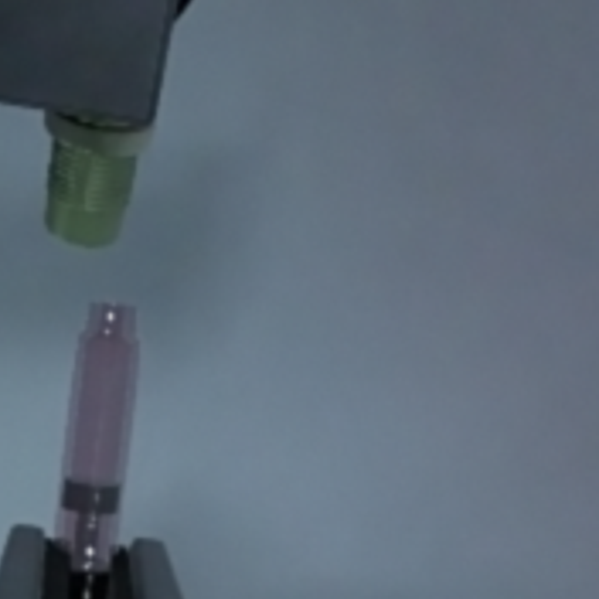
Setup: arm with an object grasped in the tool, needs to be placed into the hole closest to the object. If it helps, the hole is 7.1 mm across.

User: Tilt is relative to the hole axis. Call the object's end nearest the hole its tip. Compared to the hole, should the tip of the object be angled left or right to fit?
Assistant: Right.
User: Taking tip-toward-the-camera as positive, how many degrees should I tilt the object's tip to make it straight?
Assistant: 26.5 degrees
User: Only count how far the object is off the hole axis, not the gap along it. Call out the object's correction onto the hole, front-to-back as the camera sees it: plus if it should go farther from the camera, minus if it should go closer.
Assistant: +4.0 mm
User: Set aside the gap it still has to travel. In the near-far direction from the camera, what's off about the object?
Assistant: It's too near the camera.
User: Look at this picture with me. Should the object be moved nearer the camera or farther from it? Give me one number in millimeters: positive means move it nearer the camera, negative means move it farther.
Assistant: -4.0 mm
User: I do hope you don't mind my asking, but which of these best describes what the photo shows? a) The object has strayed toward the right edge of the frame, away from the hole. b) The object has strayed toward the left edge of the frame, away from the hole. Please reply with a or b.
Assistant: a
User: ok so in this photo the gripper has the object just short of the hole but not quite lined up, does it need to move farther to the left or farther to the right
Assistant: farther to the left
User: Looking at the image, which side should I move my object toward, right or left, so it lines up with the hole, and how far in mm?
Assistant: Left, 4.8 mm
